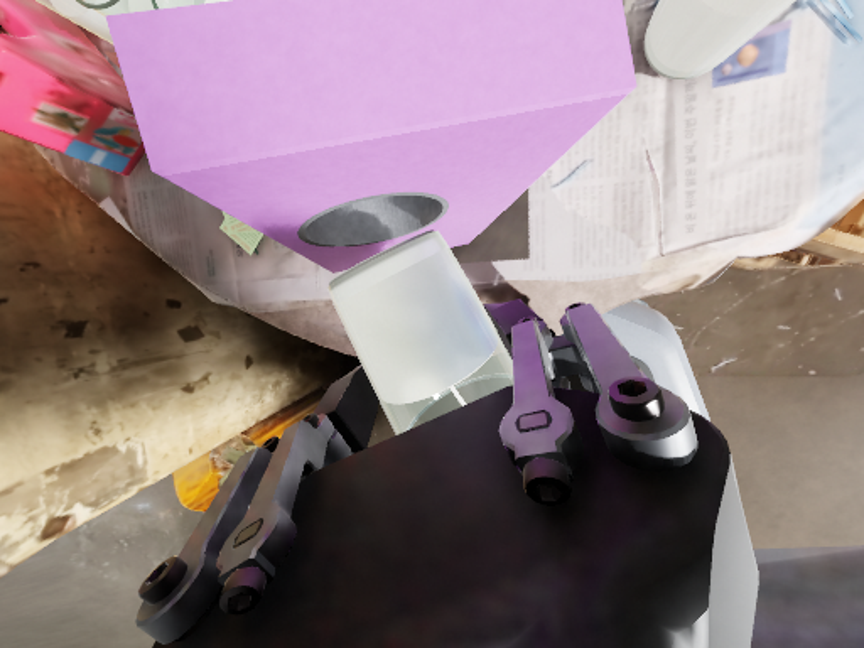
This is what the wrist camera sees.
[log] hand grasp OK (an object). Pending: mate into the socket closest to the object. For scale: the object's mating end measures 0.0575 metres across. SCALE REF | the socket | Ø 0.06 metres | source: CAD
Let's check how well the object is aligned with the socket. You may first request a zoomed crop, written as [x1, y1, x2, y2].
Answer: [160, 120, 560, 520]
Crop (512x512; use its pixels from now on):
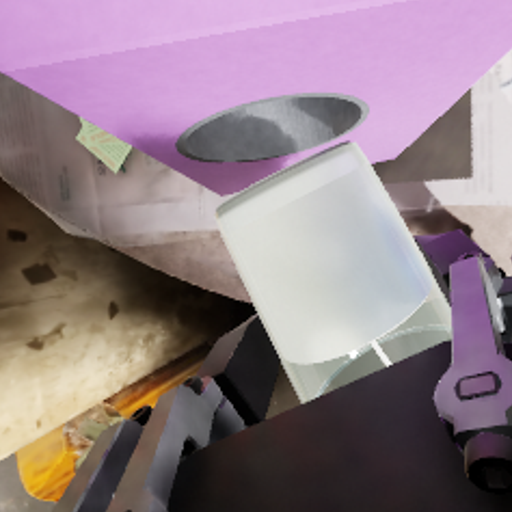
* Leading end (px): [283, 175]
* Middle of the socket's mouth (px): [277, 134]
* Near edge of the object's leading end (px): [284, 167]
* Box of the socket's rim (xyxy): [184, 96, 361, 161]
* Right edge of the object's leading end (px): [353, 140]
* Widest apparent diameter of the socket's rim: 180 px
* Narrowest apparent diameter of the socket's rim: 55 px
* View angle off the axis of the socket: 74 degrees
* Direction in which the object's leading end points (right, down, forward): [-0.45, -0.87, -0.21]
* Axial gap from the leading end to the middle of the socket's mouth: 14.6 mm
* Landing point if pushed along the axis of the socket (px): [273, 132]
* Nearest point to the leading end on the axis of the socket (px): [287, 176]
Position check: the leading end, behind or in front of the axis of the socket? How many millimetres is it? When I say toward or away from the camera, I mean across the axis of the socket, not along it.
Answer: Hard to tell from this view: somewhere between 7.0 mm in front and 4.0 mm behind. A closer look or another angle would help.
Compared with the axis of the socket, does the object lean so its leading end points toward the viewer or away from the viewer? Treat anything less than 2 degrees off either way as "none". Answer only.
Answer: Toward
